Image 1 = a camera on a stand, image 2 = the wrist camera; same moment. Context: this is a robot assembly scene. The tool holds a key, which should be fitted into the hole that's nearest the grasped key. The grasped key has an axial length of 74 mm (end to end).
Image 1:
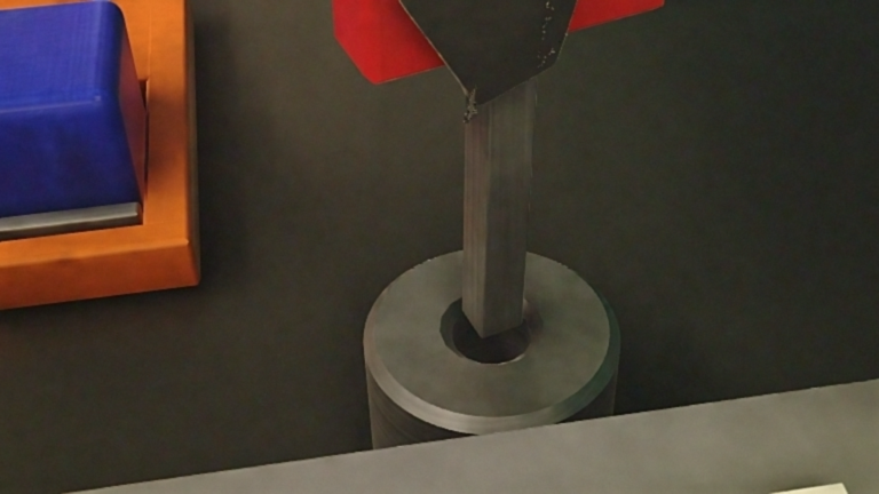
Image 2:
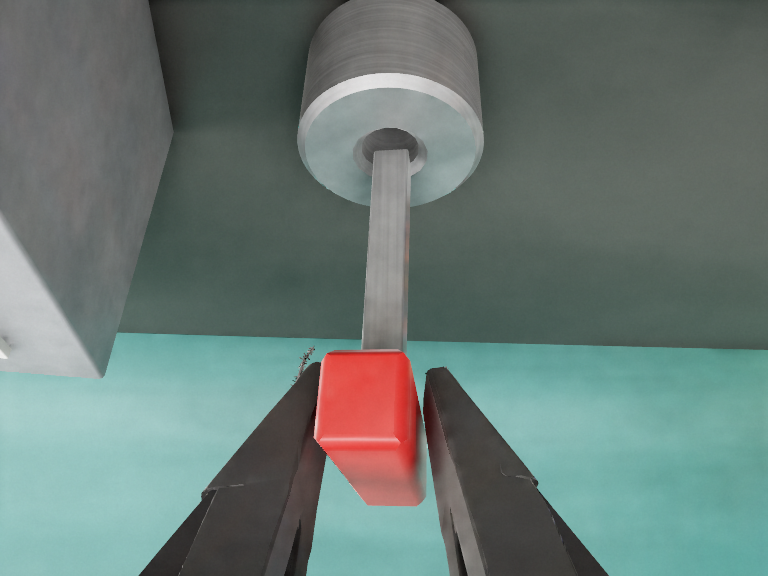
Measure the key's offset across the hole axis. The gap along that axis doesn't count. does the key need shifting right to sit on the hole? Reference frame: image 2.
no
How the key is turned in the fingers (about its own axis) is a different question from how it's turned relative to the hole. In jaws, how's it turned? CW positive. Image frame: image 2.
-7.1°
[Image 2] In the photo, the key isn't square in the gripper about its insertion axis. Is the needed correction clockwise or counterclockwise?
Clockwise
